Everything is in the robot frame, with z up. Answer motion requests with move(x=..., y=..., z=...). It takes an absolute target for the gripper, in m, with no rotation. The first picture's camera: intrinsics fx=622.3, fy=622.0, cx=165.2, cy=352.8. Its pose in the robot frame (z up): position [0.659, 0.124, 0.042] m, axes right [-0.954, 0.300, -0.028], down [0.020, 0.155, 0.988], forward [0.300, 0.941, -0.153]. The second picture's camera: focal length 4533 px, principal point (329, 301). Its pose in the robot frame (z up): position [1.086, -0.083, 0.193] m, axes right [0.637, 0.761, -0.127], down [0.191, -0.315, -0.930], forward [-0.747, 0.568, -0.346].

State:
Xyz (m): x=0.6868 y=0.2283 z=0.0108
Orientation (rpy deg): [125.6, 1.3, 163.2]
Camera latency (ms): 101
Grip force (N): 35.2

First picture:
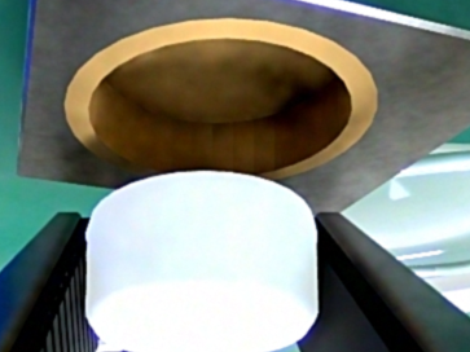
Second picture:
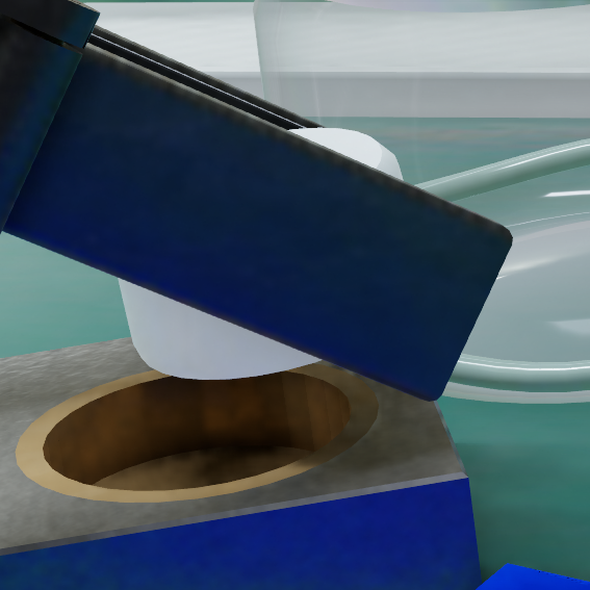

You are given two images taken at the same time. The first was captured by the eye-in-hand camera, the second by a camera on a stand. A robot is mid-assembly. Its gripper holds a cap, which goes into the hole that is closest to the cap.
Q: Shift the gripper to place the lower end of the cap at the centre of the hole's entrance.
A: move(x=0.6816, y=0.2173, z=-0.0010)
